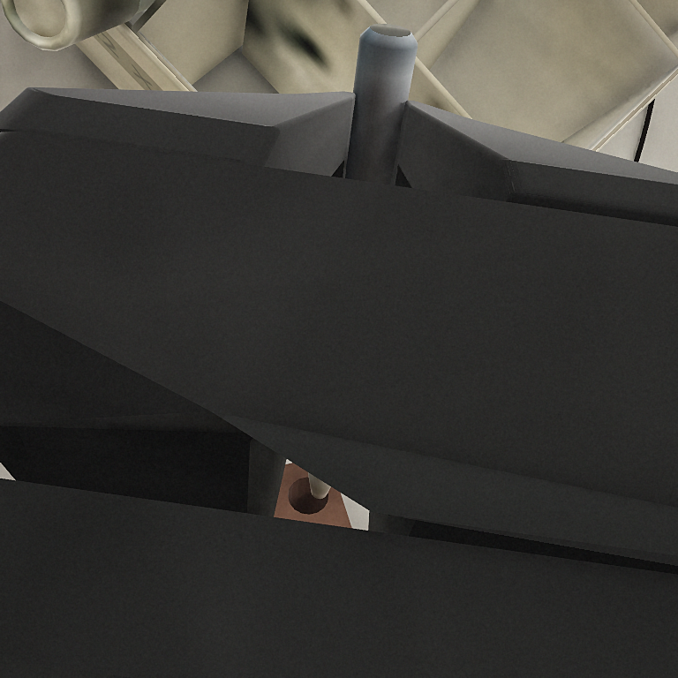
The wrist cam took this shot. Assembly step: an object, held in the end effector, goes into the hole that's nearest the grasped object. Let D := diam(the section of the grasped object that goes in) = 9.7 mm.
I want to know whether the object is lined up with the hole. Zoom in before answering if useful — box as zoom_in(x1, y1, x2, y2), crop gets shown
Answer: zoom_in(280, 450, 380, 550)
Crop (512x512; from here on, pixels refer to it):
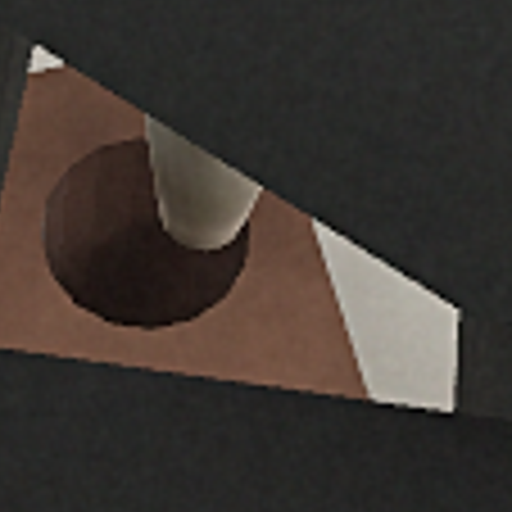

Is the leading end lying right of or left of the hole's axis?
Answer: right

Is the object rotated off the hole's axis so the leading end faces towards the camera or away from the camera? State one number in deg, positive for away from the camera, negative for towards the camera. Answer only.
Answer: -5.3

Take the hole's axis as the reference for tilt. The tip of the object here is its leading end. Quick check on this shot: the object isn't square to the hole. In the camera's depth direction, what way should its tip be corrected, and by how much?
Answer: Away from the camera, 5.3°
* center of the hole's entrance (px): (145, 231)
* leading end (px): (201, 213)
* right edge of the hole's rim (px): (250, 245)
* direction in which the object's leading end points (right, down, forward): [-0.11, 0.73, 0.67]
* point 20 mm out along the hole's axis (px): (167, 62)
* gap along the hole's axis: 3.2 mm
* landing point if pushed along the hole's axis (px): (198, 239)
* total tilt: 5.3 deg
